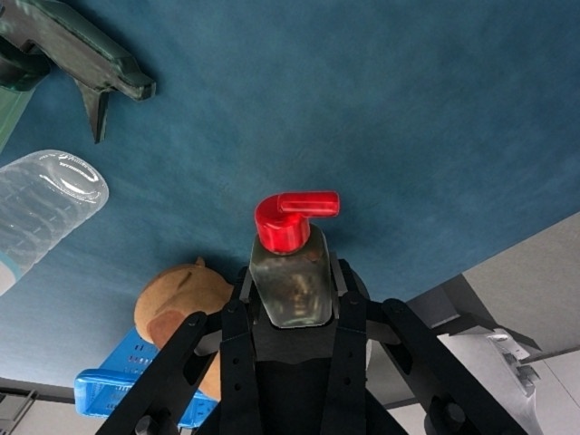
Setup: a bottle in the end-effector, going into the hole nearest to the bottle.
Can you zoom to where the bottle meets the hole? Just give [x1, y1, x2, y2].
[170, 175, 430, 435]
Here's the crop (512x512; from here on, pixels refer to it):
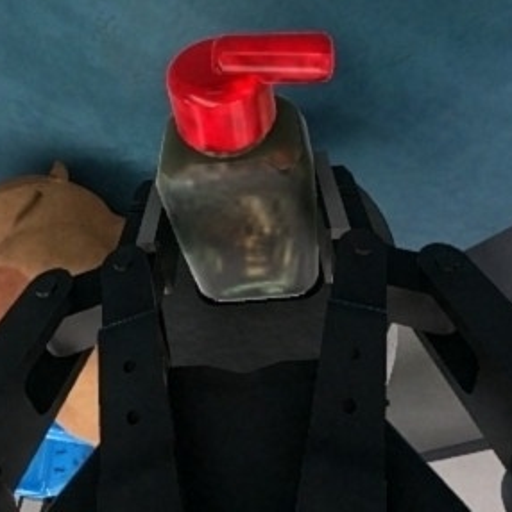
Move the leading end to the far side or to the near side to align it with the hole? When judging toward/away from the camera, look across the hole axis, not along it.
far side
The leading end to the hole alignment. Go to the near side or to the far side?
far side
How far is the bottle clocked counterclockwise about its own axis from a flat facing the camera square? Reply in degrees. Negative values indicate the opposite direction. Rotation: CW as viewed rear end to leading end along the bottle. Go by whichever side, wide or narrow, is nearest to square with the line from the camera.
-9
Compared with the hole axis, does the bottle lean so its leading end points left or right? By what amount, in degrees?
4 degrees left
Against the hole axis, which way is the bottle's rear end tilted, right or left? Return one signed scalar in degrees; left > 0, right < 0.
-4
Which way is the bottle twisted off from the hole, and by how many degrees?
Counterclockwise, 2°
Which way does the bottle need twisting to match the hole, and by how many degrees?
Clockwise, 2°
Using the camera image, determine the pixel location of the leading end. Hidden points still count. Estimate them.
[257, 259]
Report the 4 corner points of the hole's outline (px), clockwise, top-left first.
[201, 219], [315, 206], [328, 297], [192, 307]
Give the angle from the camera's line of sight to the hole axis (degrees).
30
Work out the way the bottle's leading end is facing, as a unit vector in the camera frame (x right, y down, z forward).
[0.14, 0.77, 0.63]
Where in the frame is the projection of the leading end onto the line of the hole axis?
[256, 250]
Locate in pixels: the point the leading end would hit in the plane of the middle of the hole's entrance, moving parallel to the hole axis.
[259, 263]
